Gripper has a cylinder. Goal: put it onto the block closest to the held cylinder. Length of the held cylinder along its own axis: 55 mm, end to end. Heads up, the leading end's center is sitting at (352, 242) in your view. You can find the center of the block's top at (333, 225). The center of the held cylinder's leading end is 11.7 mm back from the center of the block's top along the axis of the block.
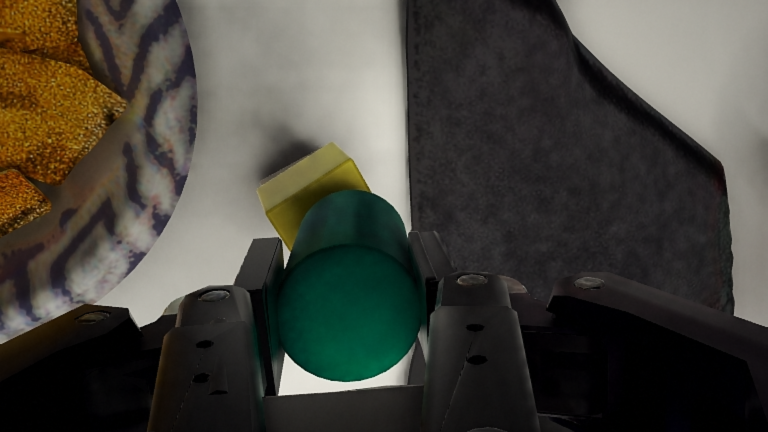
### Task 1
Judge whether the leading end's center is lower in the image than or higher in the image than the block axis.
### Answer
Lower
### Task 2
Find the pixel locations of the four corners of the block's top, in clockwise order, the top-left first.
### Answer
(264, 211), (352, 157), (398, 239), (315, 291)
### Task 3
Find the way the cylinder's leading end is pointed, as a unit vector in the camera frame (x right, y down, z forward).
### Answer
[-0.04, -0.25, 0.97]
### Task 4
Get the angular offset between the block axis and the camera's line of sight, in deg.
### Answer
20.5
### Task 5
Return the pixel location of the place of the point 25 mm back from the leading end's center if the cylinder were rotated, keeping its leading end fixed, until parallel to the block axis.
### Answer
(377, 271)
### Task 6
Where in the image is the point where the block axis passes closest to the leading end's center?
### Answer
(343, 237)
